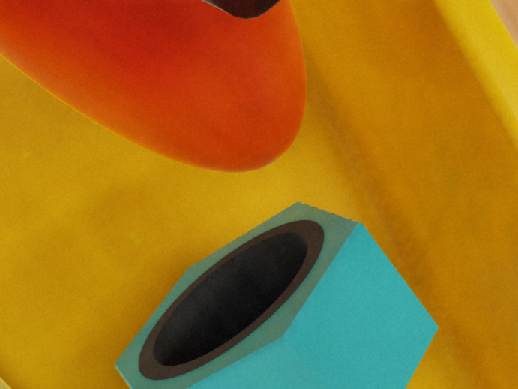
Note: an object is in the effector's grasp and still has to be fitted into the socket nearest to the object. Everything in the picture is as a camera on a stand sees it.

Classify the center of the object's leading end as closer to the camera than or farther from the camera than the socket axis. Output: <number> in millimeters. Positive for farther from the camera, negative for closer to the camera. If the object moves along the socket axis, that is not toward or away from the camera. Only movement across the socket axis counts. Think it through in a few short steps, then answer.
Leading end at [279, 155], socket at [228, 297]
Gap along the axis ≈ 13.2 mm
Pushed straight in, it lands at [317, 207]
Its miss has a component of 15.6 px farther from the camera
Scale that way ≈ 1.86 px/mm
Offset = 15.6 / 1.86 = 8.4 mm
=> 8.4
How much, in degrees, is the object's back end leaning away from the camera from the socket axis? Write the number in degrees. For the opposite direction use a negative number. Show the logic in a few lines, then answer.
Leading end at [279, 155]
30 mm back along its center line: [179, 33]
If it were straight, that would be at [184, 29]
The difference has a component of 1.1 px farther from the camera
At about 0.85 px/mm, that's 1.1 / 0.85 = 1.3 mm
Its back end leans asin(1.3 / 30) = 2° that way, so its leading end points closer to the camera
=> 2
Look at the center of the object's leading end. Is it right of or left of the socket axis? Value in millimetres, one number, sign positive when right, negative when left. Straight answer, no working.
24.3
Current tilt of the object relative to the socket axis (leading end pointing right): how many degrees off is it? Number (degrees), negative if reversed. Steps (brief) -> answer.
Leading end at [279, 155]
30 mm back along its center line: [179, 33]
If it were straight, that would be at [184, 29]
The difference has a component of 5.5 px left
At about 5.53 px/mm, that's 5.5 / 5.53 = 1.0 mm
Its back end leans asin(1.0 / 30) = 2° that way, so its leading end points right
=> 2
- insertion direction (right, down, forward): [0.61, 0.72, 0.33]
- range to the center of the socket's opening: 18.9 cm
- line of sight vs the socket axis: 68°
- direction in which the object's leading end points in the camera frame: [0.64, 0.71, 0.29]
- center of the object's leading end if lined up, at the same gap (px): [186, 246]
